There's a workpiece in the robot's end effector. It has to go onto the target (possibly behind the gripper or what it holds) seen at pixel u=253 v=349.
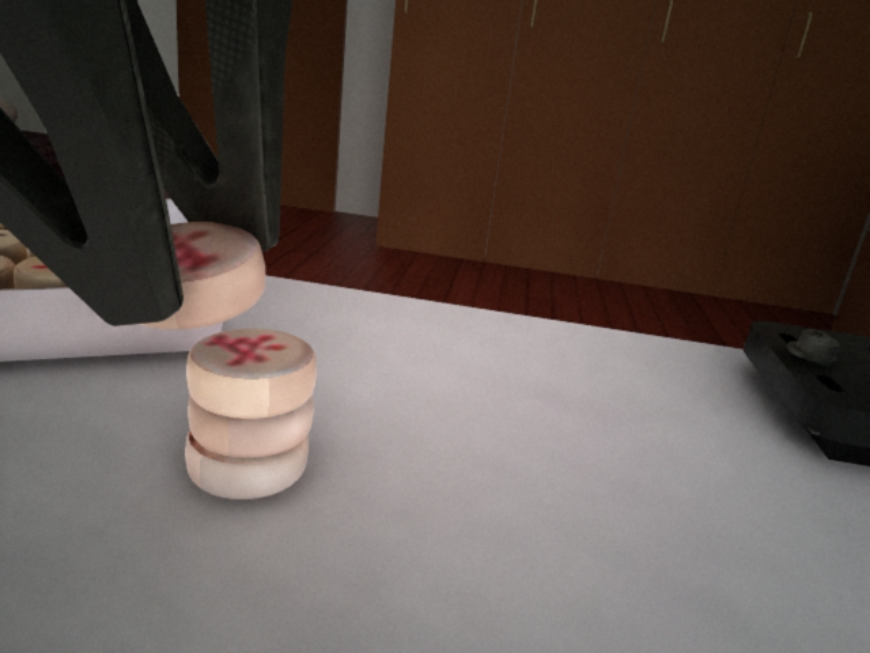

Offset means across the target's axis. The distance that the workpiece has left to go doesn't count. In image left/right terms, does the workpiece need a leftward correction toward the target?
No
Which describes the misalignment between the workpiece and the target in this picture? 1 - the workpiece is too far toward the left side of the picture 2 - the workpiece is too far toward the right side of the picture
1
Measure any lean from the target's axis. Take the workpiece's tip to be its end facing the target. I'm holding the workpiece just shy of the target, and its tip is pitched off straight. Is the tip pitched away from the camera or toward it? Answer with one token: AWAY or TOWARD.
AWAY
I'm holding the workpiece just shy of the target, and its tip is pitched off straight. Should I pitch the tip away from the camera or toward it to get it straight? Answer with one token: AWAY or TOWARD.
TOWARD
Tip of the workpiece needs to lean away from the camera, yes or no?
No
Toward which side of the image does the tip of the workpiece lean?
Right
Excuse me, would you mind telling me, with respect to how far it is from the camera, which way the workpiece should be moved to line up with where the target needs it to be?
Farther from the camera
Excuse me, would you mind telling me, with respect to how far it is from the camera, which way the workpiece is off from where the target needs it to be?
Too near the camera
